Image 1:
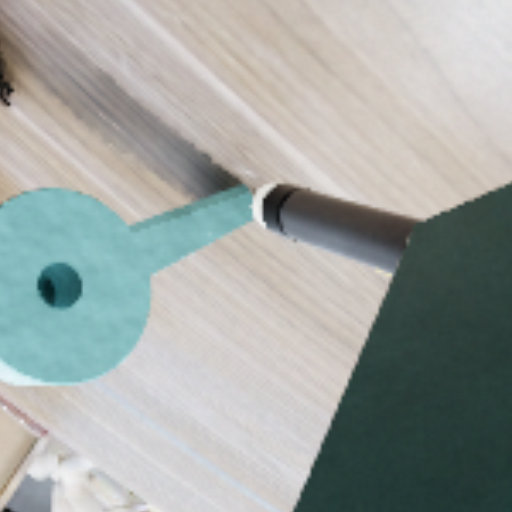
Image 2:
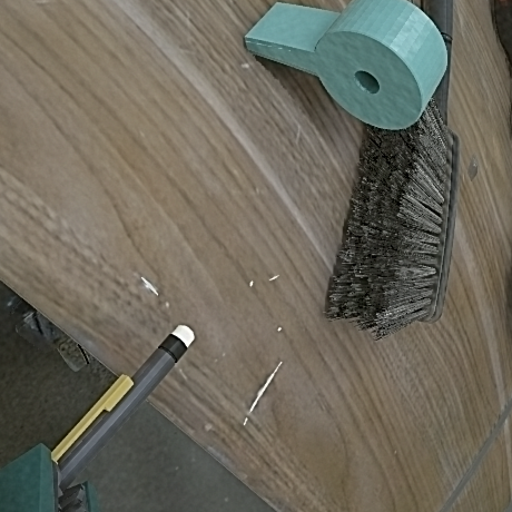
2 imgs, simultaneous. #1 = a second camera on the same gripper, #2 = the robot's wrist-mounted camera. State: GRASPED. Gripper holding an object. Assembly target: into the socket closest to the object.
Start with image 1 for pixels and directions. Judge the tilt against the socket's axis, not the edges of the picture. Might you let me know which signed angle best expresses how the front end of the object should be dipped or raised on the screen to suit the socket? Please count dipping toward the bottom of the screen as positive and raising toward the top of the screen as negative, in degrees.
+16°
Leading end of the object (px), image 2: (187, 331)
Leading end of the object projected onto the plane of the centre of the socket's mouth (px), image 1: (50, 277)

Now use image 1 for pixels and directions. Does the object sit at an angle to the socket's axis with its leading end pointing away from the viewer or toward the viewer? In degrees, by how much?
5° away

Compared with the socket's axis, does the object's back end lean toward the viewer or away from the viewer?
Toward
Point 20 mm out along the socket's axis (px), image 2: (344, 114)
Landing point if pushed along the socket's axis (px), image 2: (370, 88)
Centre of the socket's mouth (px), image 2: (366, 82)
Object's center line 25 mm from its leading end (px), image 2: (135, 391)
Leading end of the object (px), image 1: (269, 204)
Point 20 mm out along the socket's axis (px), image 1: (85, 278)
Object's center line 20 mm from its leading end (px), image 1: (336, 225)

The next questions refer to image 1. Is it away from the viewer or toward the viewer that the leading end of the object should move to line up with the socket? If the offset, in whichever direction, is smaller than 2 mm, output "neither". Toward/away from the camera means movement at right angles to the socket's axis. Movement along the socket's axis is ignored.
neither

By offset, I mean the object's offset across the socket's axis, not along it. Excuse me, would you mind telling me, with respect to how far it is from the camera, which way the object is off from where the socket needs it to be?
Too near the camera
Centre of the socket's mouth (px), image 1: (60, 285)

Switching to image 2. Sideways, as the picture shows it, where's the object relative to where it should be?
Too far right

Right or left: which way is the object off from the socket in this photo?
It's off to the right.
